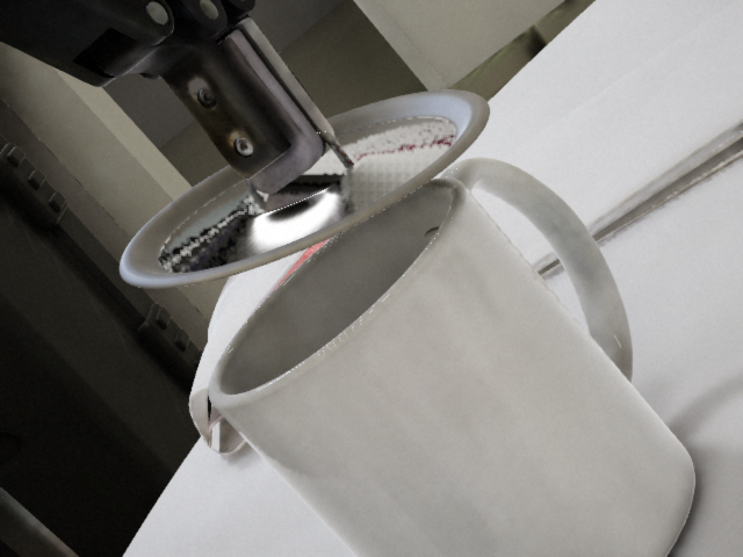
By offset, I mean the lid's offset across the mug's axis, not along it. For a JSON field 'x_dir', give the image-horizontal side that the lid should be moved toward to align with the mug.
left
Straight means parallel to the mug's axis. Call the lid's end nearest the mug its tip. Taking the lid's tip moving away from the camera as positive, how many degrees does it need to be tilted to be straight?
-5°
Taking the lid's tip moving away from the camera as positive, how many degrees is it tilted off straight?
5°
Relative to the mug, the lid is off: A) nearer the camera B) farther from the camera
B
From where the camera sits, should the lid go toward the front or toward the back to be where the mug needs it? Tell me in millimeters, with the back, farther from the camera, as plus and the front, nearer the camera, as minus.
-8.2 mm
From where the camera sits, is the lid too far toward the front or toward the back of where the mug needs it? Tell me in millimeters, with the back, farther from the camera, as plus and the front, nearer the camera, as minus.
+8.2 mm
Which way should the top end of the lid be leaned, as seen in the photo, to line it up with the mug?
Left
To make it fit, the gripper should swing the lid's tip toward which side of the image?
Right
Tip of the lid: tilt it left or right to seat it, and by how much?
Right by 15°
